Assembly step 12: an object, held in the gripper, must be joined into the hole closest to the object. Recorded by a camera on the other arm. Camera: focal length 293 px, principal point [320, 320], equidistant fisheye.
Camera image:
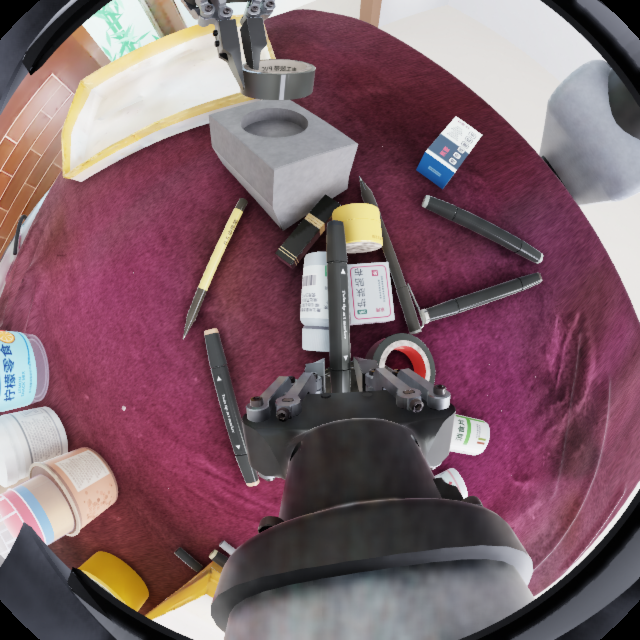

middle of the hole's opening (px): [274, 121]
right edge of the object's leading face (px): [312, 90]
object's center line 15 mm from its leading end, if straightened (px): [277, 73]
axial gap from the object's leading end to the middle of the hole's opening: 30.6 mm

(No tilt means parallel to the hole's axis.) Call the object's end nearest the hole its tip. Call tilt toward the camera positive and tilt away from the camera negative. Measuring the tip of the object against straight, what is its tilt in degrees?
+4°

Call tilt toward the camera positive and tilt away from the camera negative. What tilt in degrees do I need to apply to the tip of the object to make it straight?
-4°
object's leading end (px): [276, 89]
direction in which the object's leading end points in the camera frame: [-0.12, 0.46, 0.88]
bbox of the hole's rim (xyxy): [240, 107, 308, 137]
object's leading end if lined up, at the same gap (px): [276, 89]
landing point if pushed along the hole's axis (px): [274, 120]
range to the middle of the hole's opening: 26.8 cm
